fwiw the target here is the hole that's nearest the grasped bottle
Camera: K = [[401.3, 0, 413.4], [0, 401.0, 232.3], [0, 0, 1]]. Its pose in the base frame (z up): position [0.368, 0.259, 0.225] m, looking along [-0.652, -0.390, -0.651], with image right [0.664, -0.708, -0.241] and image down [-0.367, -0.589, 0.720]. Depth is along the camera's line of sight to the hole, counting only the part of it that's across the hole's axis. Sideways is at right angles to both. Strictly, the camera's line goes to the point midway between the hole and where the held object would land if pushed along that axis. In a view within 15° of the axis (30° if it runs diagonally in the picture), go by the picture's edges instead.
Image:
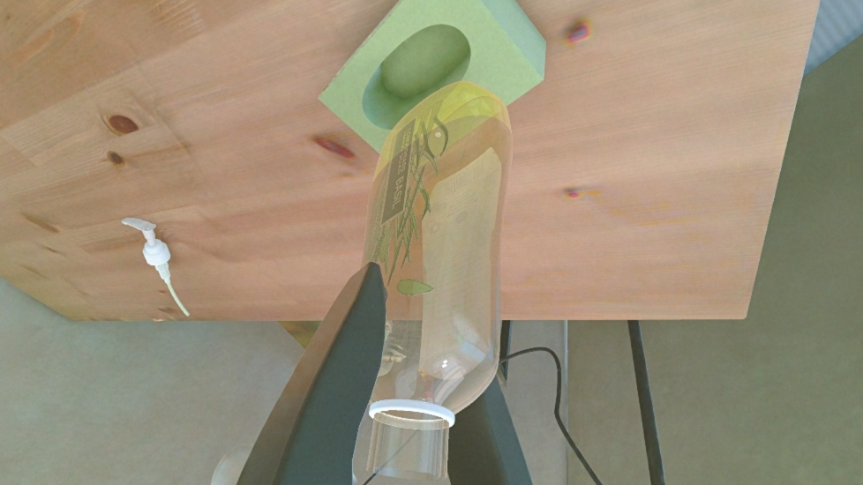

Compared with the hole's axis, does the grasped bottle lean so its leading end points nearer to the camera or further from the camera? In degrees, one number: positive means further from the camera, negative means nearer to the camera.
-2
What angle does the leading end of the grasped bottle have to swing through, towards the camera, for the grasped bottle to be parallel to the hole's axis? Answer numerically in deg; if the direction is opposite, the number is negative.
-2
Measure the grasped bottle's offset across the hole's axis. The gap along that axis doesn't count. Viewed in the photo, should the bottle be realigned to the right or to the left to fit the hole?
Left
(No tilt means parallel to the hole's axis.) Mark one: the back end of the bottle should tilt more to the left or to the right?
left
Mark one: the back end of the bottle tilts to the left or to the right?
right
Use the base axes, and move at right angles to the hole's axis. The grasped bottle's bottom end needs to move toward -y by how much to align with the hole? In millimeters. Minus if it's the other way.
-18
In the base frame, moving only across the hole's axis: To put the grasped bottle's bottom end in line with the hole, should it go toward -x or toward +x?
-x
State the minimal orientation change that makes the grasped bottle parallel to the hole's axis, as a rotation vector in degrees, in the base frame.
[-9, -2, 0]
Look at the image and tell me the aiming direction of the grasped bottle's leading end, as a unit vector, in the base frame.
[-0.03, 0.16, -0.99]
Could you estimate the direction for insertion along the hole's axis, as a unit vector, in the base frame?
[0.00, 0.00, -1.00]
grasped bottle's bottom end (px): [438, 131]
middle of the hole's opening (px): [411, 83]
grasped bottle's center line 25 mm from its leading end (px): [434, 167]
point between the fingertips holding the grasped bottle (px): [416, 305]
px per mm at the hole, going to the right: 1.8
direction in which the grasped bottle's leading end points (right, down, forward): [0.10, -0.79, 0.60]
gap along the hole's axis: 40 mm
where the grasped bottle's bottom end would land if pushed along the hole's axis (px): [453, 90]
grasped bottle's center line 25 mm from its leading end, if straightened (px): [427, 162]
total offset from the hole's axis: 24 mm
